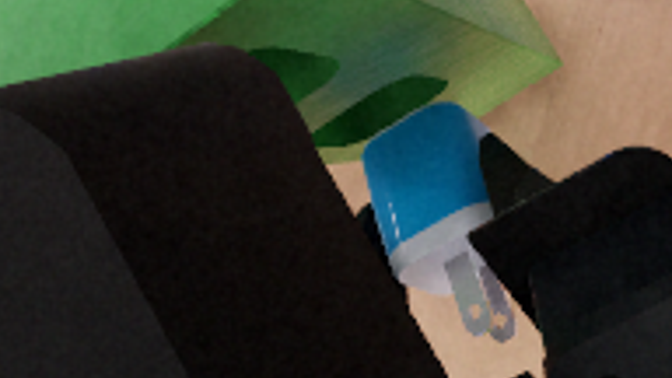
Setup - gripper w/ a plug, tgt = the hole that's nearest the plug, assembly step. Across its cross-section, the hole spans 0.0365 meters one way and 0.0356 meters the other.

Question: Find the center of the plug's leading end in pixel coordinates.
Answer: (424, 138)
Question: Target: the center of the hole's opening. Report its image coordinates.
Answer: (379, 113)
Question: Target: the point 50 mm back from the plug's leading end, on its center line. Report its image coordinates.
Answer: (494, 332)
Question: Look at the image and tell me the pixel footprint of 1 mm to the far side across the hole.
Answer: 1.0
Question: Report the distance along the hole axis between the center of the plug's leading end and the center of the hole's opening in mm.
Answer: 10.7 mm
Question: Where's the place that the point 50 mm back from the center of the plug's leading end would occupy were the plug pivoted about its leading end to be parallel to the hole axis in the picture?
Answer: (522, 328)
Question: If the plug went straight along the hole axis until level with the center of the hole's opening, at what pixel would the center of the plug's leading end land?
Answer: (406, 102)
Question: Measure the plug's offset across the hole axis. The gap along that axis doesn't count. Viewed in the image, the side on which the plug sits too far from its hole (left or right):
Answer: Right
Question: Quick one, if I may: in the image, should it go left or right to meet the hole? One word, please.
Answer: left
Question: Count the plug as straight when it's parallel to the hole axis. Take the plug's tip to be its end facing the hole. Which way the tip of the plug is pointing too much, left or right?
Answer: It points too much to the right.
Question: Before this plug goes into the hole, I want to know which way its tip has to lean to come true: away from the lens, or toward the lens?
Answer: Toward the lens
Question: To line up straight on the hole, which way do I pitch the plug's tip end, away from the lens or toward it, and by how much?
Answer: Toward the lens, 20°
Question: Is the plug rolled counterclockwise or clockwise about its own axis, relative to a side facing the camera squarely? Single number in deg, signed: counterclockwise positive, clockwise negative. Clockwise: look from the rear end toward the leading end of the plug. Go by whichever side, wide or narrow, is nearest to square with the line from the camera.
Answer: 21
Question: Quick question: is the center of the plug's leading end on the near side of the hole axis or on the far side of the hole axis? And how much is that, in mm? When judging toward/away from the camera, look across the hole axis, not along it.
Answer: Hard to tell from this view: somewhere between 0.0 mm and 16.0 mm to the far side. I'd look again from closer, or from another side.
